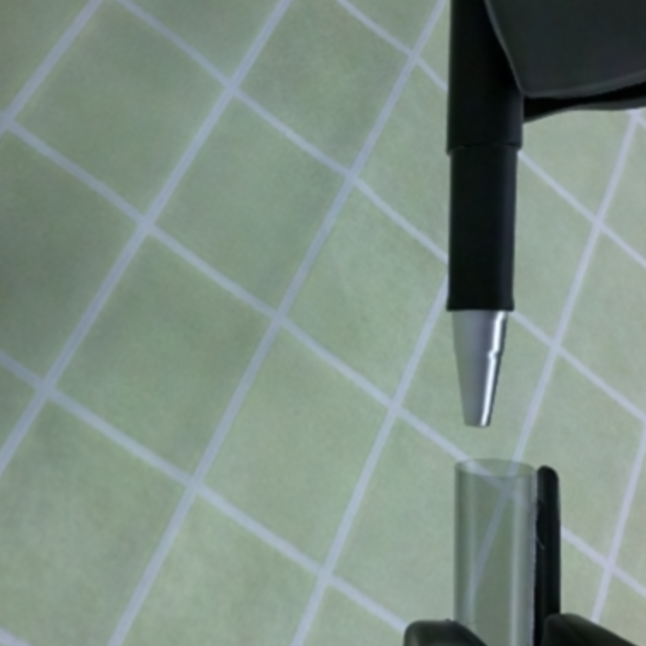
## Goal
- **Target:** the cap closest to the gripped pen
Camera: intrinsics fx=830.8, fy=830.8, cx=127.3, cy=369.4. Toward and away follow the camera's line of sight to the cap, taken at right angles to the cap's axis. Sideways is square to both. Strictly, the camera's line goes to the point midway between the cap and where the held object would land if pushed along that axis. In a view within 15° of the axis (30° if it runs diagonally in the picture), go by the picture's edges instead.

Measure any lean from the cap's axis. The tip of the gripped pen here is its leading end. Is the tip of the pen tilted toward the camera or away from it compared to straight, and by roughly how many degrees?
Toward the camera, 6°
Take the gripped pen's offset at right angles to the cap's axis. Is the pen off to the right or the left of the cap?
It's off to the left.
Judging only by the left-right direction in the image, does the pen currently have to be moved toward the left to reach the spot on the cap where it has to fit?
No
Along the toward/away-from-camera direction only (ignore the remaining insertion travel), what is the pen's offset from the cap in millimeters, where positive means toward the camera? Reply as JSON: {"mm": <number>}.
{"mm": -3.9}
